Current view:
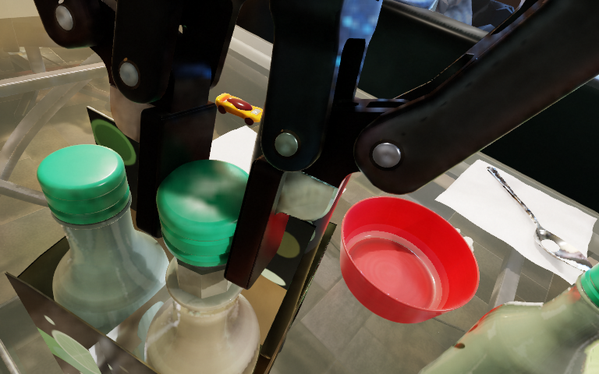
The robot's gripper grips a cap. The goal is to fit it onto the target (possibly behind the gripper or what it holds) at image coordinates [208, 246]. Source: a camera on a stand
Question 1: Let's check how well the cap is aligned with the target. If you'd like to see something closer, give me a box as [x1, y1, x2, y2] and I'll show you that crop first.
[140, 160, 280, 300]
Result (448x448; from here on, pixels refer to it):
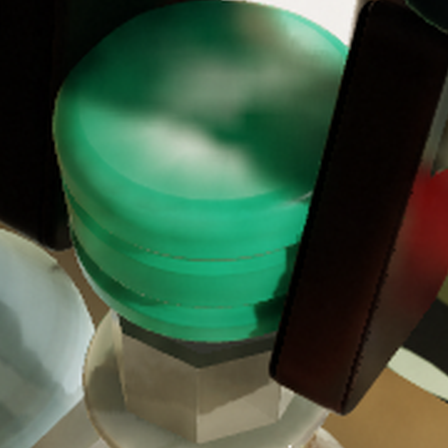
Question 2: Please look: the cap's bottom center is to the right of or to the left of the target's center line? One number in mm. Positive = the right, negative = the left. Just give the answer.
0.4
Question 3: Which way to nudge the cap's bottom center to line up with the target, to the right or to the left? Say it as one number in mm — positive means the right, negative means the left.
-0.4
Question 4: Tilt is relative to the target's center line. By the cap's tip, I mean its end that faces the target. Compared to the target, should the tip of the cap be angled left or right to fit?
Left.
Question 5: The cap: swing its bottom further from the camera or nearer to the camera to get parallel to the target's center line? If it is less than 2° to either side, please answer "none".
nearer
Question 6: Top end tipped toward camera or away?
toward
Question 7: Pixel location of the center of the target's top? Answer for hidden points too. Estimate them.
(218, 275)
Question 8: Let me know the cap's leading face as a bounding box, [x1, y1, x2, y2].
[73, 116, 366, 344]
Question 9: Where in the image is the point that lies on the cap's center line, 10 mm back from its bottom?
(223, 148)
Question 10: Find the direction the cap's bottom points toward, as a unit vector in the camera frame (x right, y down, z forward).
[-0.17, 0.69, 0.70]
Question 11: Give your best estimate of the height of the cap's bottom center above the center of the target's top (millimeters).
8.5 mm
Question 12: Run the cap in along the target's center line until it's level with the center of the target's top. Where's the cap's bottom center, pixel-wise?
(223, 277)
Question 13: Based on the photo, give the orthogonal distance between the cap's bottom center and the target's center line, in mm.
0.5 mm
